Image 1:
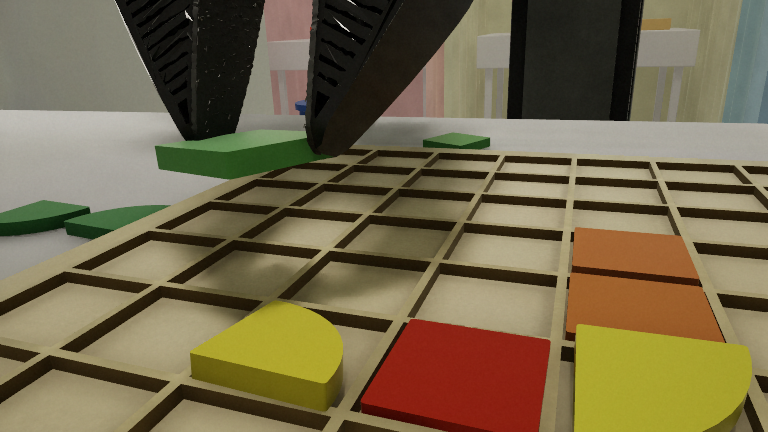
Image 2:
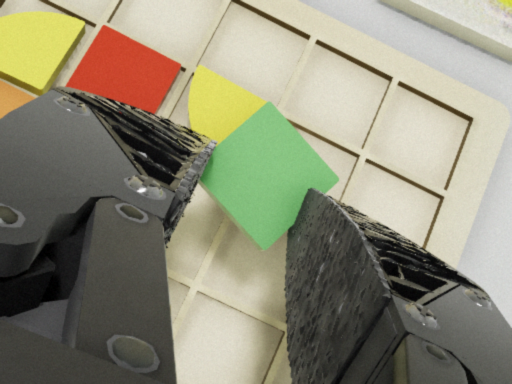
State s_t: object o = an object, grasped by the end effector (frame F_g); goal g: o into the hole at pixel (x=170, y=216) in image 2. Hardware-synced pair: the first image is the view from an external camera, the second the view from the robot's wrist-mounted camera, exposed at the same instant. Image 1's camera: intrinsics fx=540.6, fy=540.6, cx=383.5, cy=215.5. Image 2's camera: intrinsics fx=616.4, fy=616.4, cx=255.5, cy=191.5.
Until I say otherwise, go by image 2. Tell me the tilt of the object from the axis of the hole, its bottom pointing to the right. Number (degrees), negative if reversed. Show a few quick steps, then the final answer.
Bottom at (262, 177)
10 mm back along its center line: (271, 170)
If it were straight, that would be at (270, 167)
The difference has a component of 1.0 px to the right
At about 4.18 px/mm, that's 1.0 / 4.18 = 0.2 mm
Its top leans asin(0.2 / 10) = 1° that way, so its bottom points to the left
So: -1

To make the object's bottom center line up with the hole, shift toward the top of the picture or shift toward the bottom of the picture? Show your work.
Bottom at (262, 177), hole at (170, 216)
Gap along the axis ≈ 30.6 mm
Pushed straight in, it lands at (243, 202)
Its miss has a component of 16.1 px toward the top of the picture
Scale that way ≈ 3.34 px/mm
Offset = 16.1 / 3.34 = 4.8 mm
So: down

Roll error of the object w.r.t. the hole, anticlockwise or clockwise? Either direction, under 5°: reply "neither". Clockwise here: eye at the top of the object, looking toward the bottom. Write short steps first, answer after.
Across its bottom, its midline runs from (227, 138) to (298, 216)
Matched to the hole, that would run from (215, 153) to (309, 201)
So it's rolled about 22° clockwise
So: clockwise

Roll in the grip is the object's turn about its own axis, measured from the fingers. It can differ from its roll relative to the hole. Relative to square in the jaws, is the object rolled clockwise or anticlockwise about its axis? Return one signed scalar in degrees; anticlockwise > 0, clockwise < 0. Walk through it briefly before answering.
Across its bottom, its midline runs from (227, 138) to (298, 216)
Square in the fingers, that would run from (215, 154) to (309, 200)
So it's rolled about 23° clockwise
So: -23

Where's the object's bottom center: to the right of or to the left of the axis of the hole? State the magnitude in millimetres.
21.4 mm right

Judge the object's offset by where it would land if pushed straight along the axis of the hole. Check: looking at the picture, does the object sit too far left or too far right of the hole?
Too far right

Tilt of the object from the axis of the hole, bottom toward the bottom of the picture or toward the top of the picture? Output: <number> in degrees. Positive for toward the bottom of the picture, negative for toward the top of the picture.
-4

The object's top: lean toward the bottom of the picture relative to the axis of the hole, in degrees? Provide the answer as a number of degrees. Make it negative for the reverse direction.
4
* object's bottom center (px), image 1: (249, 162)
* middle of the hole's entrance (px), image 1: (358, 278)
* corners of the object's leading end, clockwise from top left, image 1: (157, 169), (262, 149), (339, 155), (229, 179)
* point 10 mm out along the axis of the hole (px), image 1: (356, 239)
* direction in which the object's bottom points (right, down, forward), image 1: [0.06, 0.96, 0.26]
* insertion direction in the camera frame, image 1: [0.03, 0.94, 0.33]
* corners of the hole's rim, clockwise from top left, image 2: (148, 153), (234, 195), (193, 281), (103, 238)
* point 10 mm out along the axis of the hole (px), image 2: (172, 209)
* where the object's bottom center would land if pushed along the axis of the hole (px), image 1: (264, 294)
